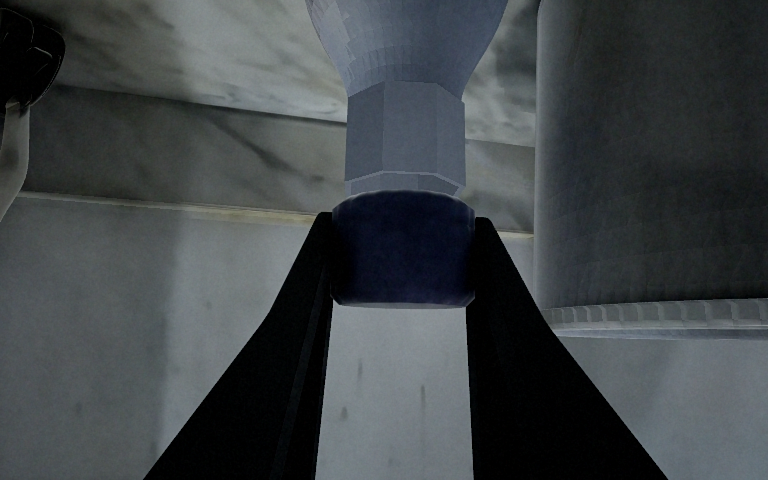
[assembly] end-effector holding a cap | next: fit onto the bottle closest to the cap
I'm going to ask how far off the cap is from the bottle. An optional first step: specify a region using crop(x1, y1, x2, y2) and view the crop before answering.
crop(270, 60, 520, 310)
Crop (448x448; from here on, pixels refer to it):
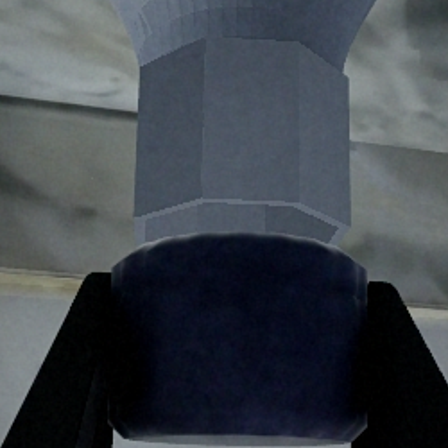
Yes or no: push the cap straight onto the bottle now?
No. Shift the cap 4 mm toward the viewer. Then push it straight on.
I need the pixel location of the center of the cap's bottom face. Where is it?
(238, 263)
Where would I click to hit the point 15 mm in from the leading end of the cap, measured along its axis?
(237, 373)
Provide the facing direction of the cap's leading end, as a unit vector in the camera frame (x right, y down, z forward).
[0.02, -0.98, 0.19]
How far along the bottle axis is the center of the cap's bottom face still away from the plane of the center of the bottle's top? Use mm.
2 mm
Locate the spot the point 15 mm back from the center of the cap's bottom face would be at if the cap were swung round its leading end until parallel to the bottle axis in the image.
(236, 372)
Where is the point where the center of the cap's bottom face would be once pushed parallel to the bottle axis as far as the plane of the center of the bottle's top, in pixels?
(238, 246)
